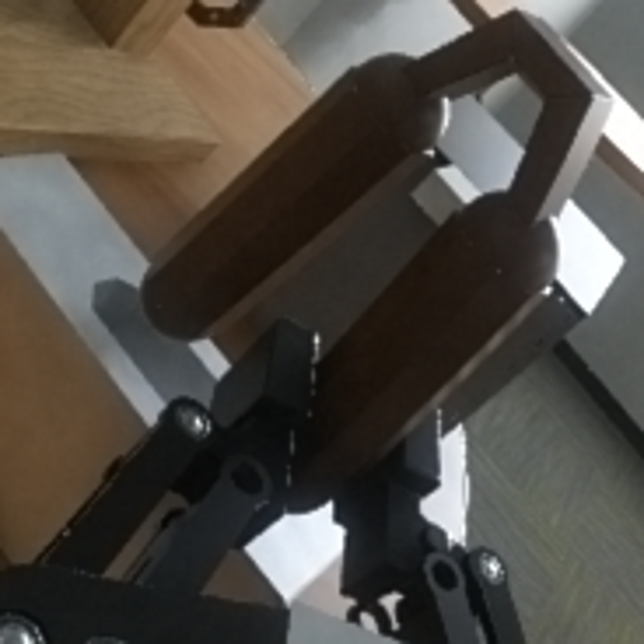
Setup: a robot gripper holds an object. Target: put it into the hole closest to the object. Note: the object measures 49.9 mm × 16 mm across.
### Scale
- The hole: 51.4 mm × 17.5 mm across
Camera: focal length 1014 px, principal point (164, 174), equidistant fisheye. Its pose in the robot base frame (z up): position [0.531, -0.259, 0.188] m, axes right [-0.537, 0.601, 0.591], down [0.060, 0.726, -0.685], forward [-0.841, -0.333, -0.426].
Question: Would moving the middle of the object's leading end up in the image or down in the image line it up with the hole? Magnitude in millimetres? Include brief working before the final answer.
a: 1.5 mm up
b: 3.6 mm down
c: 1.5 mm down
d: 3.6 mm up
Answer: Leading end at (210, 405), hole at (193, 392)
Gap along the axis ≈ 3.7 mm
Pushed straight in, it lands at (197, 417)
Its miss has a component of 21.0 px down in the image
Scale that way ≈ 5.87 px/mm
Offset = 21.0 / 5.87 = 3.6 mm
=> d

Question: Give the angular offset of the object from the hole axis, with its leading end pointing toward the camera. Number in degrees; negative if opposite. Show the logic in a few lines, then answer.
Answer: If it were straight, the object would be seen about 57° from end-on
It's seen about 52° from end-on
Its tail end leans 57 - 52 = 5° toward the camera, so its leading end points away from the camera
=> -5

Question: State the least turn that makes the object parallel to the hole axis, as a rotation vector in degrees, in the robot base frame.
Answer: [1, -5, 0]

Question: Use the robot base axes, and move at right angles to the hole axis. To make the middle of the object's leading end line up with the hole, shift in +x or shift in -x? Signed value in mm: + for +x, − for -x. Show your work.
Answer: Move down in the image ≈ -3.6 mm, along [-0.17, 0.99, 0.00]
Move away from the camera ≈ 4.4 mm, along [-0.99, -0.17, 0.00]
x: -3.6 × -0.17 + 4.4 × -0.99 = -3.7 mm
=> -3.7

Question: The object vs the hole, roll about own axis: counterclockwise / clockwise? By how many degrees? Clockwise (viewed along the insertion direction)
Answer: clockwise, 9°

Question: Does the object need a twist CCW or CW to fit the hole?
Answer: It needs a 9° twist CCW.

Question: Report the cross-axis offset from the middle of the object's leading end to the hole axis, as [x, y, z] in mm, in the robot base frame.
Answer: [-3.8, -4.3, 0.0]

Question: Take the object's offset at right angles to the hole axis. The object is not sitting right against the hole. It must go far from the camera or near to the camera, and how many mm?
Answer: Far from the camera, by 4.4 mm.

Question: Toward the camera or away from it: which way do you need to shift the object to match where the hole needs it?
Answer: Away

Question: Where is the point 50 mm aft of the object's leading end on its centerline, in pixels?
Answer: (414, 209)

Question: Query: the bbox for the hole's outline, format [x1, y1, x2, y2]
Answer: [92, 277, 293, 517]

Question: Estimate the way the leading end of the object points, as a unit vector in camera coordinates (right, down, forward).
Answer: [-0.55, 0.67, 0.50]
